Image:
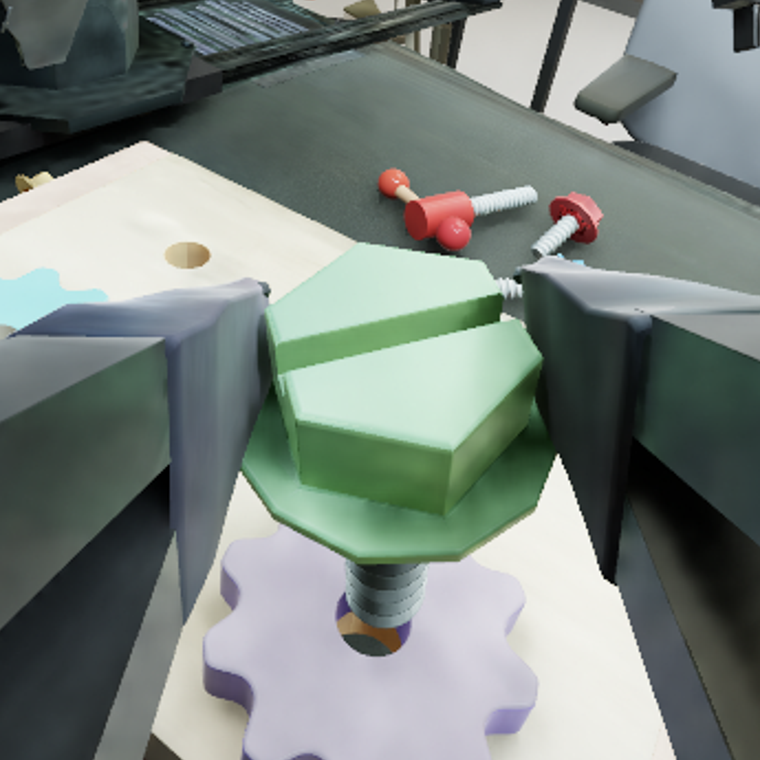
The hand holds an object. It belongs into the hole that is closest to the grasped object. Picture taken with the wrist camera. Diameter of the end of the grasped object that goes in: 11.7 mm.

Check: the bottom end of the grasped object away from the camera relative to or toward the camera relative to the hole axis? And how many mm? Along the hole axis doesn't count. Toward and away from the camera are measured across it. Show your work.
Lower end at (381, 591), hole at (373, 617)
Gap along the axis ≈ 10.0 mm
Pushed straight in, it lands at (371, 627)
Its miss has a component of 9.9 px toward the camera
Scale that way ≈ 6.14 px/mm
Offset = 9.9 / 6.14 = 1.6 mm
Answer: 1.6 mm toward
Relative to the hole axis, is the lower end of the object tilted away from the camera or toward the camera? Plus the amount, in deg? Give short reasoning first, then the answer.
Lower end at (381, 591)
50 mm back along its center line: (391, 382)
If it were straight, that would be at (450, 344)
The difference has a component of 47.3 px toward the camera
At about 6.3 px/mm, that's 47.3 / 6.3 = 7.5 mm
Its tail end leans asin(7.5 / 50) = 9° that way, so its lower end points away from the camera
Answer: 9° away
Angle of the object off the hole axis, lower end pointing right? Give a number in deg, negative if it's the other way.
6
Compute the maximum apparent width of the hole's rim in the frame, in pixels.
79
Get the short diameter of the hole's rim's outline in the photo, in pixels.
71
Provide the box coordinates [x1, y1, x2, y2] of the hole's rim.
[336, 581, 410, 656]
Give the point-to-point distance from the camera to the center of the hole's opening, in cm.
13.3 cm
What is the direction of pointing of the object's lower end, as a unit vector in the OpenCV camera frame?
[0.01, 0.75, 0.66]
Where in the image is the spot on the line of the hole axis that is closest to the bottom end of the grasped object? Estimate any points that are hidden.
(383, 581)
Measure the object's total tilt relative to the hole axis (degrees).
10
